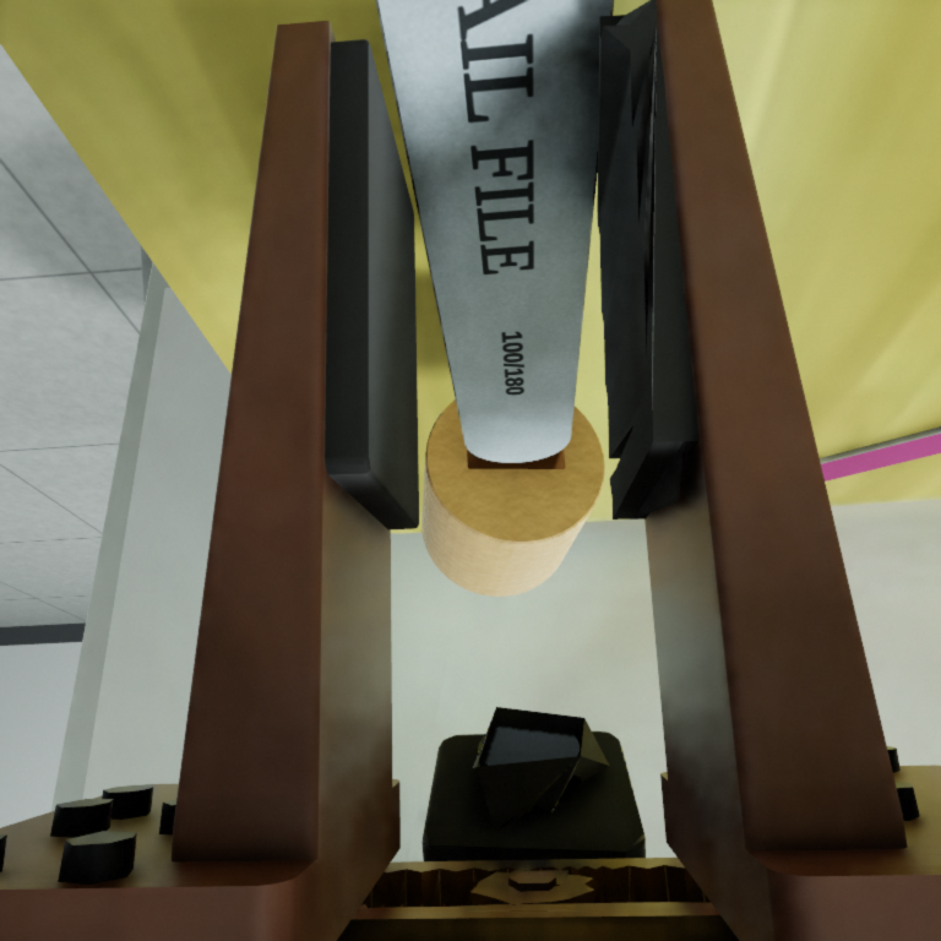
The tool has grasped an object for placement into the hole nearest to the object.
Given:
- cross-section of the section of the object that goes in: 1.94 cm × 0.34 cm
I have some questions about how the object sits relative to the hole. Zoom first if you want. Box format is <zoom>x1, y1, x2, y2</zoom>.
<zoom>380, 250, 770, 640</zoom>
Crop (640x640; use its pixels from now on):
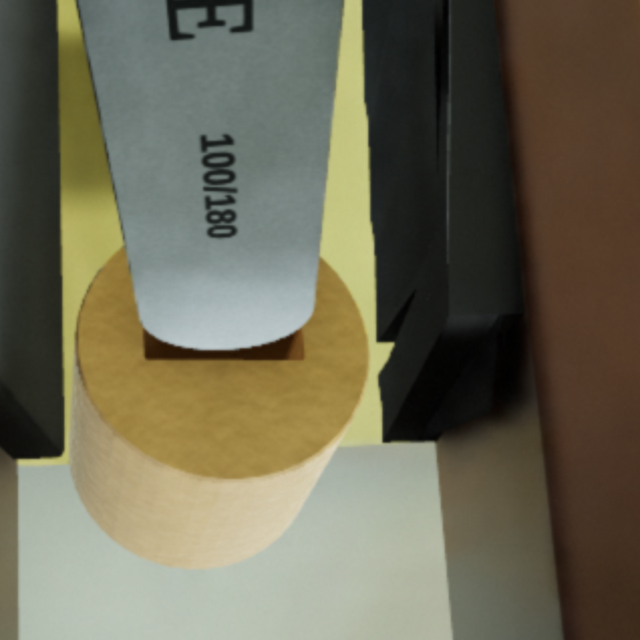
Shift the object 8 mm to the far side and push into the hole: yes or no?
No. Swing the object's rear end 8.1° right and 4.7° to the far side, pivoting on its leading end. Then make that move, and push it straight in.
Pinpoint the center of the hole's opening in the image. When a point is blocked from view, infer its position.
(224, 341)
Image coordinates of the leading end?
(227, 337)
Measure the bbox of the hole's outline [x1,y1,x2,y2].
[142, 322, 305, 360]
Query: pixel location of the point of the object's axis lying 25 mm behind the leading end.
(222, 234)
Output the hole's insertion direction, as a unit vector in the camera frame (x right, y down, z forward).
[-0.08, 0.43, 0.90]
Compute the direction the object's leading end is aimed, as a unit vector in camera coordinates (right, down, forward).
[0.08, 0.39, 0.92]
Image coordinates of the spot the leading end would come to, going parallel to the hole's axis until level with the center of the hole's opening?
(210, 394)
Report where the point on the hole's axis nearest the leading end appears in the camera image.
(242, 280)
